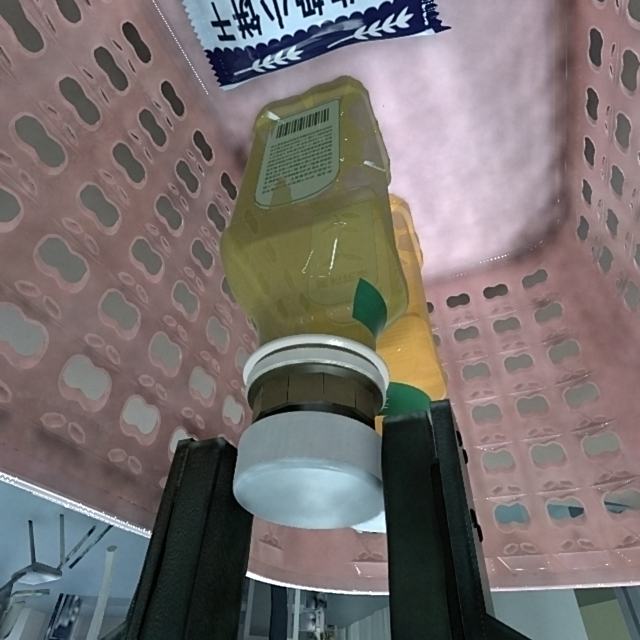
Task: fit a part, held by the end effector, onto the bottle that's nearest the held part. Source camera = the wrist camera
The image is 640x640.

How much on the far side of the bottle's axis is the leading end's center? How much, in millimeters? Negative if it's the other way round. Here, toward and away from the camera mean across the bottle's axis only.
1.7
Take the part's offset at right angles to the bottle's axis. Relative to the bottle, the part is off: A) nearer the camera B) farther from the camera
B
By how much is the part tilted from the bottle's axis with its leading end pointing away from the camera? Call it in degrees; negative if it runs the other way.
5
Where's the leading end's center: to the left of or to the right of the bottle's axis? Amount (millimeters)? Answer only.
0.1 mm right
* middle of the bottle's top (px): (314, 432)
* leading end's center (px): (313, 452)
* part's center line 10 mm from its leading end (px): (310, 489)
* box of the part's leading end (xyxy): [239, 410, 388, 485]
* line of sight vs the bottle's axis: 64°
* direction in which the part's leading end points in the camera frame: [0.05, -0.70, 0.71]
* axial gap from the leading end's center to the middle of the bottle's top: 4.9 mm
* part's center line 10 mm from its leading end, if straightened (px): (312, 491)
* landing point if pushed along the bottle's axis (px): (314, 434)
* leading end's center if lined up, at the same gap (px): (313, 449)
